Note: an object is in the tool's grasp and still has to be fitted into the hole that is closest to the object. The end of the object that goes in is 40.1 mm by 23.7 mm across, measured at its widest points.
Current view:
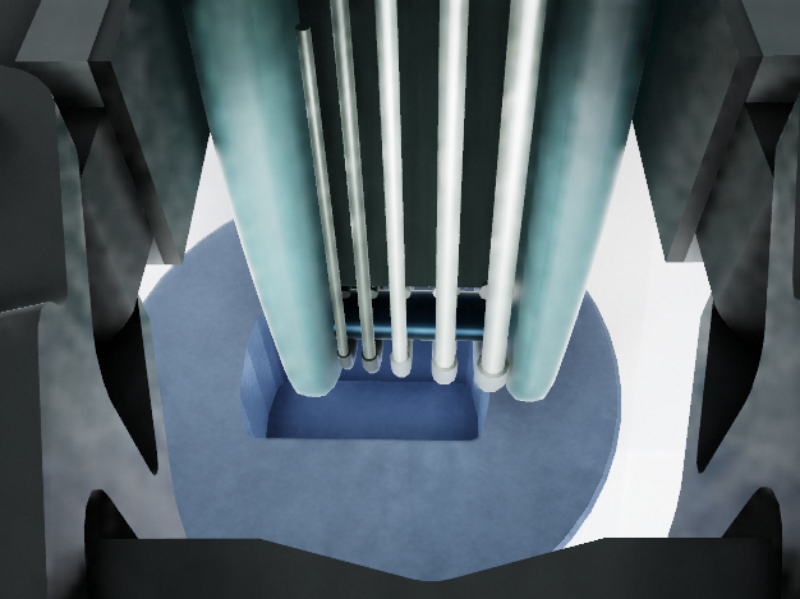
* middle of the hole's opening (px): [365, 371]
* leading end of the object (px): [421, 367]
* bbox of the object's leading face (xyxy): [299, 335, 543, 401]
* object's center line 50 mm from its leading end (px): [420, 65]
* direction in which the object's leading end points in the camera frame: [0.02, 0.67, 0.74]
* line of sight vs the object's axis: 38.1 degrees
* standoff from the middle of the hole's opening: 19 mm
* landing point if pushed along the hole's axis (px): [421, 425]
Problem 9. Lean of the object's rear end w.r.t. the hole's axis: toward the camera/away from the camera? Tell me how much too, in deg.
away, 8.6 degrees
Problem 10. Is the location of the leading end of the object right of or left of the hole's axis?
right
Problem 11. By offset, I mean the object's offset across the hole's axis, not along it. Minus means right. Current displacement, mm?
-9 mm
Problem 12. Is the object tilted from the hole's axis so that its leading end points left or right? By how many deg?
0.0 degrees
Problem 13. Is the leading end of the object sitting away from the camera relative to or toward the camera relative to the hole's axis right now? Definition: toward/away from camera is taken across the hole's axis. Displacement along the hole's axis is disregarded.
toward
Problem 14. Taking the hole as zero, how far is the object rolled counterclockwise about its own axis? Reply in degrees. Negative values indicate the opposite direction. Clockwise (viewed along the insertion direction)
-1.2
